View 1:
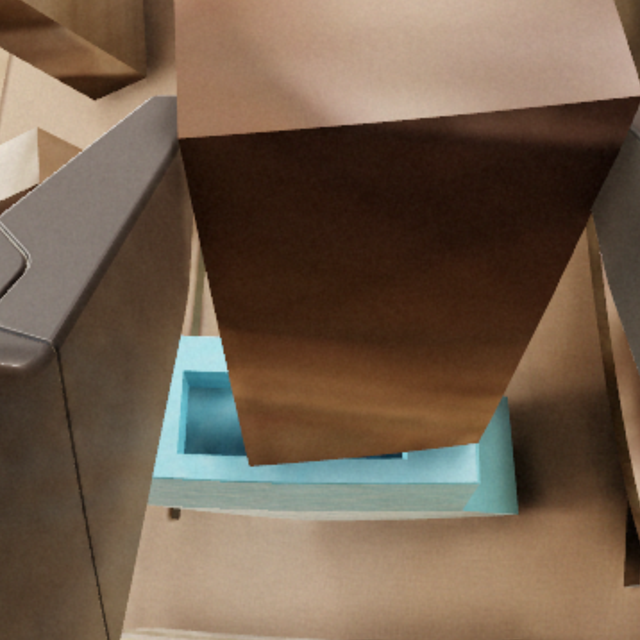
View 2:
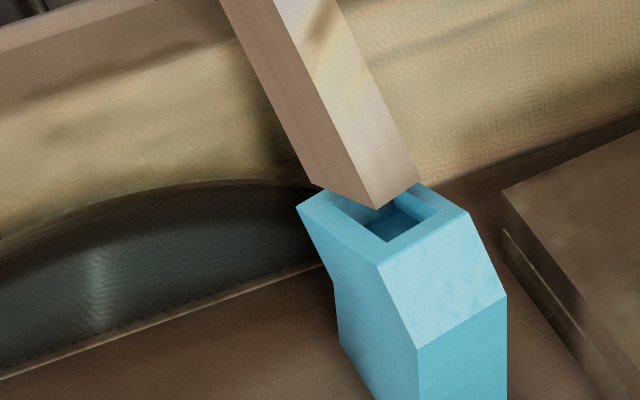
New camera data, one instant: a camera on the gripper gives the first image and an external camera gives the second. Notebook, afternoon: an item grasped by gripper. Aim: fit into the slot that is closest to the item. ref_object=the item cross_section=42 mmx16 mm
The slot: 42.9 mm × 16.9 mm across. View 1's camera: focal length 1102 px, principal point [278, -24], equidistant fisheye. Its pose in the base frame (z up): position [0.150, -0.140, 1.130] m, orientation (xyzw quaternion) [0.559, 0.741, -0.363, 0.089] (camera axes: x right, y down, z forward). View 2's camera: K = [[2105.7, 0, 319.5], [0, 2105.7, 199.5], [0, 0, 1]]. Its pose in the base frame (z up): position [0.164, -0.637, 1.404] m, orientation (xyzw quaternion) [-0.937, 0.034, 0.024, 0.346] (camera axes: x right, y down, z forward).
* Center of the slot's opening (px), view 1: [293, 415]
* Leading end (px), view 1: [360, 415]
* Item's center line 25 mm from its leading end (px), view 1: [365, 373]
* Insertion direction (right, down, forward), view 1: [0.03, 0.63, 0.78]
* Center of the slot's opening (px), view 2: [383, 208]
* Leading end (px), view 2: [364, 181]
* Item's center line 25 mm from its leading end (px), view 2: [328, 107]
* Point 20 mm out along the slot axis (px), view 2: [355, 148]
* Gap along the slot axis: 4.8 mm
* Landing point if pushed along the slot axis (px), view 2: [371, 195]
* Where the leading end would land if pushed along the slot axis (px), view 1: [359, 422]
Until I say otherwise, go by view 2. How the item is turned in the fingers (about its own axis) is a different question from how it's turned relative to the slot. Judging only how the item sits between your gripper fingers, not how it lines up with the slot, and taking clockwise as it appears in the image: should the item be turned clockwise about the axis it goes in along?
Yes
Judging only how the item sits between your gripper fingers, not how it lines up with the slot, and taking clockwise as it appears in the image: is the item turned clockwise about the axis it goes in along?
No
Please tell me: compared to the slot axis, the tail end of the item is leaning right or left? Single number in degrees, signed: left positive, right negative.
1
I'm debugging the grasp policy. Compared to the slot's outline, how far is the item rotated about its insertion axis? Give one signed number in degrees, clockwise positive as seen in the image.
-6°
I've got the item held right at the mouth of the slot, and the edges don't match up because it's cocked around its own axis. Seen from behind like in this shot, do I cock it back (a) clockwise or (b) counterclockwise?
a
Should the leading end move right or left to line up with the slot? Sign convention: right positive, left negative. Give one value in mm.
1.6
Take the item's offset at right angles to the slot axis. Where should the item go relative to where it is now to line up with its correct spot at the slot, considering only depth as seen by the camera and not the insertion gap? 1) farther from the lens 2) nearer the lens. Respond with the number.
2
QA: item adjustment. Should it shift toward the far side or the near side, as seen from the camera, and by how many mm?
Near side, 12.4 mm
